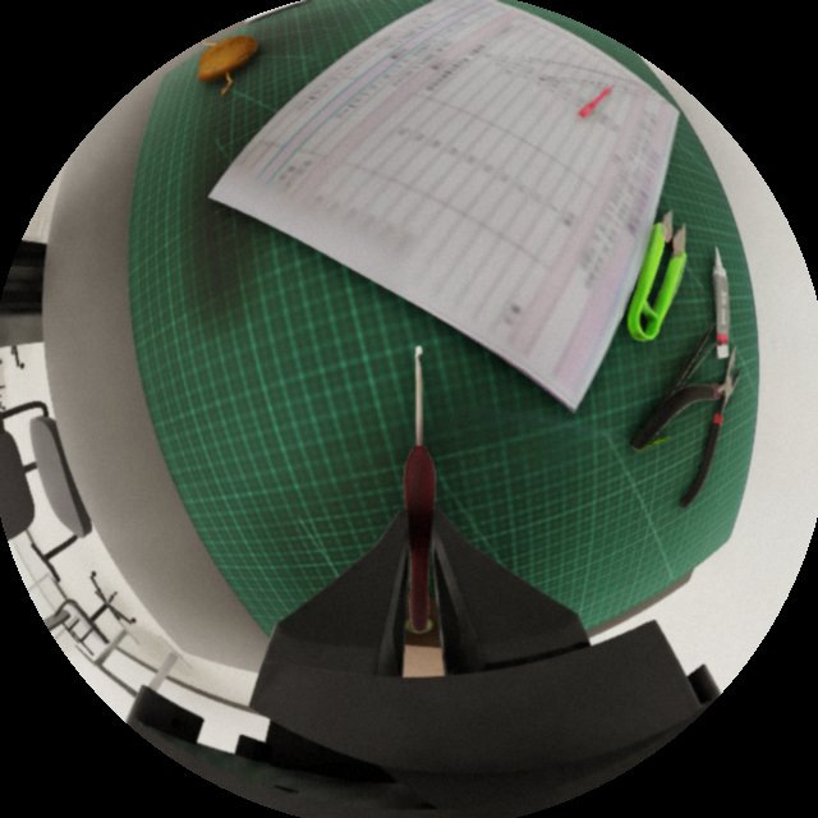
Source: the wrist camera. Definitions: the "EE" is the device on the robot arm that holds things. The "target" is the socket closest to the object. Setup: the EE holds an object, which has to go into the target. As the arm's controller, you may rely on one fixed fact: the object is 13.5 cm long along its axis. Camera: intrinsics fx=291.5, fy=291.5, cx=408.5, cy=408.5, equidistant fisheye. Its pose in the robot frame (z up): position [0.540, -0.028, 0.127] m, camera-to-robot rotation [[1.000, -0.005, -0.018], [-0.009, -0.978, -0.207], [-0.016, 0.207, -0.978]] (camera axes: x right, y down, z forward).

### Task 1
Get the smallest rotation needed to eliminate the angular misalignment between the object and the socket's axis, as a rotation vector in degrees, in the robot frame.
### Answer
[3, 0, 0]

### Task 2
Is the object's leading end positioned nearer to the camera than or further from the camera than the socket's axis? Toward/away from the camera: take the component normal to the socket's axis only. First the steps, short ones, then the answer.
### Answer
Leading end at (419, 629), socket at (419, 624)
Gap along the axis ≈ 2.9 mm
Pushed straight in, it lands at (419, 632)
Its miss has a component of 7.8 px nearer to the camera
Scale that way ≈ 1.44 px/mm
Offset = 7.8 / 1.44 = 5.4 mm
Answer: Nearer

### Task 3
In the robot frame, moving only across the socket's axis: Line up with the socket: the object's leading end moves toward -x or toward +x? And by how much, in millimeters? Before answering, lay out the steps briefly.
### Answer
Move to the right ≈ -0.1 mm, along [1.00, 0.00, 0.03]
Move further from the camera ≈ 5.4 mm, along [0.03, 0.00, -1.00]
x: -0.1 × 1.0 + 5.4 × 0.03 = 0.1 mm
Answer: 0.1 mm +x

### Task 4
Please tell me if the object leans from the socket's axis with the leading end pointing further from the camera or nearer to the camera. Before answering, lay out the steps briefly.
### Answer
Leading end at (419, 629)
50 mm back along its center line: (419, 558)
If it were straight, that would be at (420, 562)
The difference has a component of 4.5 px further from the camera
At about 1.54 px/mm, that's 4.5 / 1.54 = 2.9 mm
Its back end leans asin(2.9 / 50) = 3° that way, so its leading end points nearer to the camera
Answer: Nearer
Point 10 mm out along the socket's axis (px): (419, 614)
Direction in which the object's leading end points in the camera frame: [0.01, 0.99, 0.15]
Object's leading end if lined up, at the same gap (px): (419, 621)
